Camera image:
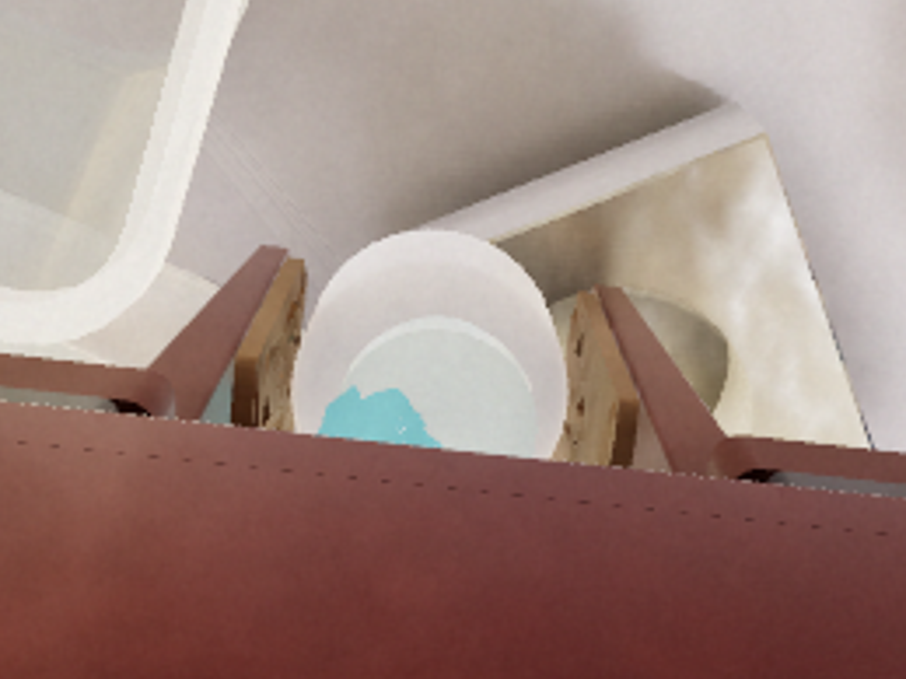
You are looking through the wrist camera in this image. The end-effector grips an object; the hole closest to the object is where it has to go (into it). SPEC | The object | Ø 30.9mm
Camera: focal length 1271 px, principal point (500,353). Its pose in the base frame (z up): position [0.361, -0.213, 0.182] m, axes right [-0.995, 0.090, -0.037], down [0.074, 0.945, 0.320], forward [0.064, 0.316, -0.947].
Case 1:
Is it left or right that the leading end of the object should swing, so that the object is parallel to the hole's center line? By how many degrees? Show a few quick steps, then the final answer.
Leading end at (432,351)
30 mm back along its center line: (429,422)
If it were straight, that would be at (406,444)
The difference has a component of 22.0 px right
At about 9.66 px/mm, that's 22.0 / 9.66 = 2.3 mm
Its back end leans asin(2.3 / 30) = 4° that way, so its leading end points left
Final answer: right, 4 degrees
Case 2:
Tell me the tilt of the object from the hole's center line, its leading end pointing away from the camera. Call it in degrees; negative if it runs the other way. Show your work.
If it were straight, the object would be seen about 19° from end-on
It's seen about 14° from end-on
Its back end leans 19 - 14 = 5° closer to the camera, so its leading end points farther from the camera
Final answer: 5
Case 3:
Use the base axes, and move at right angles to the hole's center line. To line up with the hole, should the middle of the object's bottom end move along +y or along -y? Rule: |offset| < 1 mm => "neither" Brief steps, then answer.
Move right ≈ 24.1 mm, along [-0.99, 0.13, 0.00]
Move farther from the camera ≈ 8.8 mm, along [0.13, 0.99, 0.00]
y: 24.1 × 0.13 + 8.8 × 0.99 = 11.8 mm
Final answer: +y
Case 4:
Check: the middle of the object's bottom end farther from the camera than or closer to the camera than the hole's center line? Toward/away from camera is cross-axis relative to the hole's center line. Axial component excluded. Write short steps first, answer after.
Leading end at (432,351), hole at (617,418)
Gap along the axis ≈ 2.9 mm
Pushed straight in, it lands at (434,344)
Its miss has a component of 64.2 px closer to the camera
Scale that way ≈ 7.29 px/mm
Offset = 64.2 / 7.29 = 8.8 mm
Final answer: closer
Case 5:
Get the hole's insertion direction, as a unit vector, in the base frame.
[0.00, 0.00, -1.00]
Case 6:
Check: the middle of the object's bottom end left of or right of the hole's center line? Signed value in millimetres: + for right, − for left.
-24.1
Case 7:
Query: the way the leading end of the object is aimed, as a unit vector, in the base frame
[0.09, 0.07, -0.99]
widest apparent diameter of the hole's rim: 271 px
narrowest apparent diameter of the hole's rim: 251 px
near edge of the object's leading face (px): (435,229)
